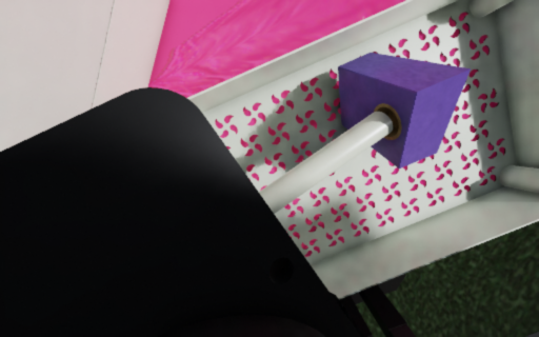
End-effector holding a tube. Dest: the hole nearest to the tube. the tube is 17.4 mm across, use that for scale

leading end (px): (381, 122)
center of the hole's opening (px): (386, 122)
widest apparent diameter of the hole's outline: 32 px
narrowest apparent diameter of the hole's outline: 21 px
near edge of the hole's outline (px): (396, 117)
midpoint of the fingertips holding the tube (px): (207, 241)
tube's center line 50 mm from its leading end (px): (321, 164)
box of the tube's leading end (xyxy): [370, 111, 393, 133]
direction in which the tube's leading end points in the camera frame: [0.82, -0.57, 0.04]
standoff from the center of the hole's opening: 5.0 mm
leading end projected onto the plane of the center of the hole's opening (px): (388, 119)
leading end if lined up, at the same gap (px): (379, 125)

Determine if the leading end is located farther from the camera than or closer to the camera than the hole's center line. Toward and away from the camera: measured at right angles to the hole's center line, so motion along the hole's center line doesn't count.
closer

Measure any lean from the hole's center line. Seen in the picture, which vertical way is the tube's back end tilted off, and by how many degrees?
Down, 11°

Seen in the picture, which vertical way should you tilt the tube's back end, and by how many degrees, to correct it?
Up, 11°

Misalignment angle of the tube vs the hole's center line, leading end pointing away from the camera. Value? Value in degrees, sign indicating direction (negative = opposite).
+4

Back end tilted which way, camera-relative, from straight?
Toward the camera.
